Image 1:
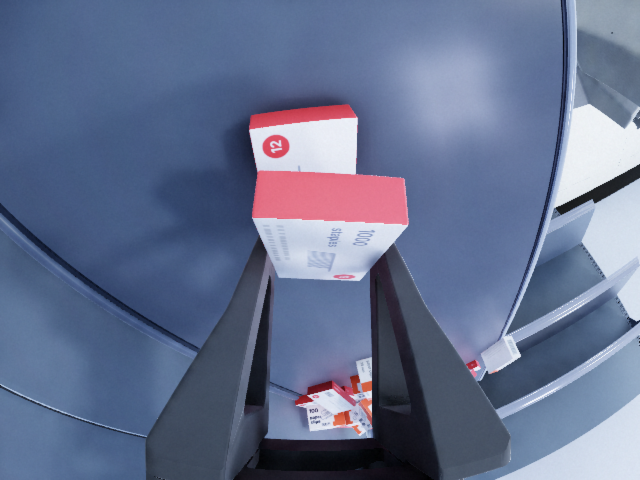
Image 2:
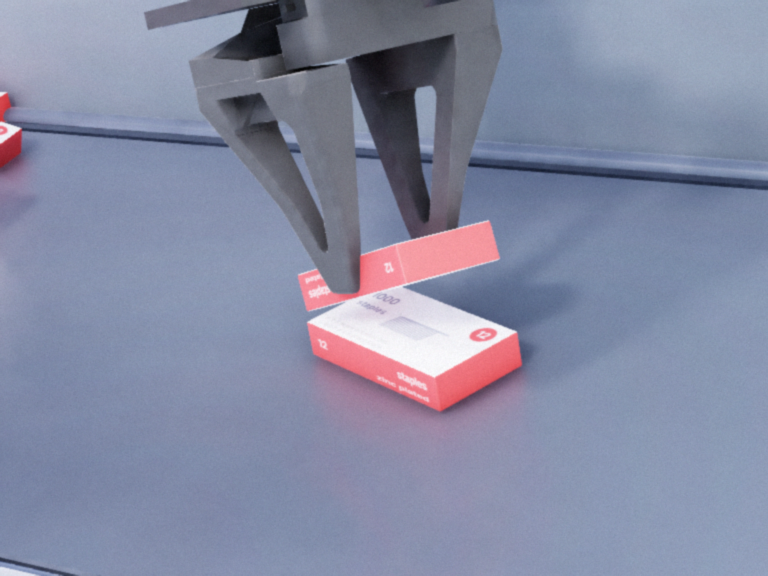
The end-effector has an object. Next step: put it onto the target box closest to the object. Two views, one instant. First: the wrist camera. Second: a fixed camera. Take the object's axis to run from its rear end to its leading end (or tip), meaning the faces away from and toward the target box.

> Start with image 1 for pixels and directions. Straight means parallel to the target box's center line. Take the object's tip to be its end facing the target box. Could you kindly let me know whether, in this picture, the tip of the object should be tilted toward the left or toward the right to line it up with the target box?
The tip should be tilted toward the left.
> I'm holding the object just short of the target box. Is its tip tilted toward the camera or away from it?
Toward the camera.
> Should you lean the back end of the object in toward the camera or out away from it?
toward
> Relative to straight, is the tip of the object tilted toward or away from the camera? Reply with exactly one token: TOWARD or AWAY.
TOWARD
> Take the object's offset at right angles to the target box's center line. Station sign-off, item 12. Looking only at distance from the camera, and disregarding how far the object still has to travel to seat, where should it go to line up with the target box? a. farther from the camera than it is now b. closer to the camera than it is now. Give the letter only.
a
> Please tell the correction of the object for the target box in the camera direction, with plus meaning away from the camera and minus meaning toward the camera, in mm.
+3 mm
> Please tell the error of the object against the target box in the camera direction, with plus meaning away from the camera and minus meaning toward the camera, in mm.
-3 mm
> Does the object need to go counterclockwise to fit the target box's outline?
Yes
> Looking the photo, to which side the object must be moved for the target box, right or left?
Left
